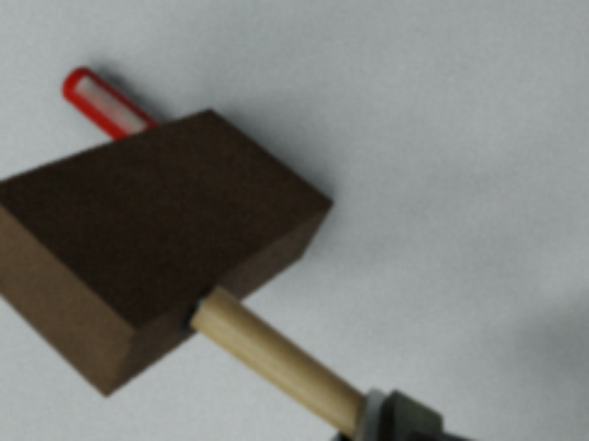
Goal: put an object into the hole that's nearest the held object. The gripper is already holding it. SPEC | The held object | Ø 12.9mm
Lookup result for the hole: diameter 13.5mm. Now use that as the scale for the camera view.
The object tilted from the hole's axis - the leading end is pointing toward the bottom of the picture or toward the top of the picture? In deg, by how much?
Down, 3°
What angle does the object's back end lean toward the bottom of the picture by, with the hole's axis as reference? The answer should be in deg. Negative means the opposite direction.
-3
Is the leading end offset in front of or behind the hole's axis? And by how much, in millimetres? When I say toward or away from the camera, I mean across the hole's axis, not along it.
Unclear from this view: probably between 15.0 mm in front and 3.0 mm in front. I'd look again from closer, or from another side.
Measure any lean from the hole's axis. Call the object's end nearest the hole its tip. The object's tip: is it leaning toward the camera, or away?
toward
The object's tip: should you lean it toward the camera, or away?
away
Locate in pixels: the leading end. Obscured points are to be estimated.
(205, 305)
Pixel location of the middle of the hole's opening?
(196, 313)
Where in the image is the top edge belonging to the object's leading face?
(219, 286)
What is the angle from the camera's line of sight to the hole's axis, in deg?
75°
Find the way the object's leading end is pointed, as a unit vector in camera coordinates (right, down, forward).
[-0.81, -0.58, 0.08]
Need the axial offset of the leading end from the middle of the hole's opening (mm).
2.5 mm
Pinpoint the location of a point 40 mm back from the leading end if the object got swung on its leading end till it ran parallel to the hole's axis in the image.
(321, 402)
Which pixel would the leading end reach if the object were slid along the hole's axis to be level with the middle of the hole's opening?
(198, 300)
